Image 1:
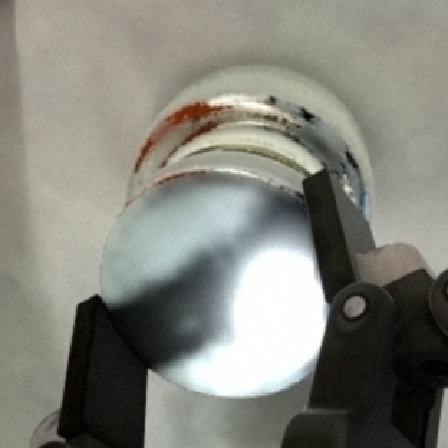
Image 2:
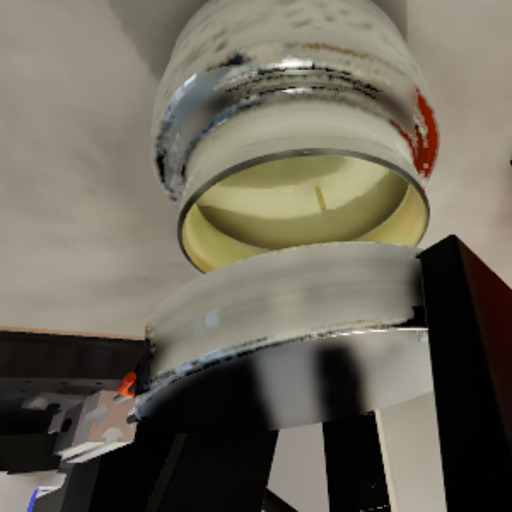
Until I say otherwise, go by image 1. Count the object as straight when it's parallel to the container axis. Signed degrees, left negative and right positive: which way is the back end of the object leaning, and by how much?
-2°
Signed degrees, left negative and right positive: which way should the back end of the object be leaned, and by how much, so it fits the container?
+2°
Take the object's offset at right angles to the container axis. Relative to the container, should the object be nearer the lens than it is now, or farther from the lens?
Farther
